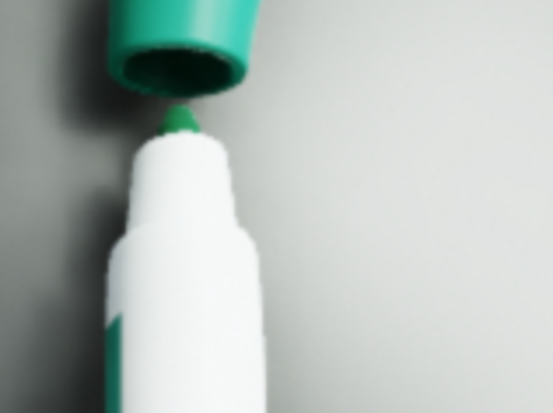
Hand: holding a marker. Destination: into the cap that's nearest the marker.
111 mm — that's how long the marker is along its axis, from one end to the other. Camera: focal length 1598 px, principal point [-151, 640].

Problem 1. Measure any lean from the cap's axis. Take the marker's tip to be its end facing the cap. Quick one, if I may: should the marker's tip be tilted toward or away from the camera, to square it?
Toward
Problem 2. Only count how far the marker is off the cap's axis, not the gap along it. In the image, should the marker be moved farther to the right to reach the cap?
No
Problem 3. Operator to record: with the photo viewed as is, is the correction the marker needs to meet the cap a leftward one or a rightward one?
Leftward
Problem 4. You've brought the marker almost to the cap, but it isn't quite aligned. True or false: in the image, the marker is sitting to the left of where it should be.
False
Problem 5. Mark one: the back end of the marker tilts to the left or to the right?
right
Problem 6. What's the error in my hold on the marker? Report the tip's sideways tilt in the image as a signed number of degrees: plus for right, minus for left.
-7.4°
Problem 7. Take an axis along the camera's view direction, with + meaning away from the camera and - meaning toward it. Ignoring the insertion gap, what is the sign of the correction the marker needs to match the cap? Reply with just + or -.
-
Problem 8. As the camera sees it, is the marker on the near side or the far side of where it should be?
the far side
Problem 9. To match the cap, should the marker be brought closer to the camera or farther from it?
Closer
